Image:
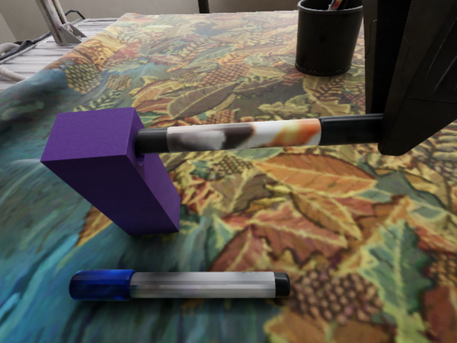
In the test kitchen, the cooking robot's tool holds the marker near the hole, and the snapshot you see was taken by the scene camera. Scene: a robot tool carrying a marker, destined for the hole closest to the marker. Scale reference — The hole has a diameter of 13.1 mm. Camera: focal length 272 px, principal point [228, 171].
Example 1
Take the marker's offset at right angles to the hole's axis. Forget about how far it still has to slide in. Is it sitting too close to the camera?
Yes

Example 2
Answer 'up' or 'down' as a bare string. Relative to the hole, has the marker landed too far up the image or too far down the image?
up

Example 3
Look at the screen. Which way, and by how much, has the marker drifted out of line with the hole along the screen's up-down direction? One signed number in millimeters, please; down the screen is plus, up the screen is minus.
-4.8 mm
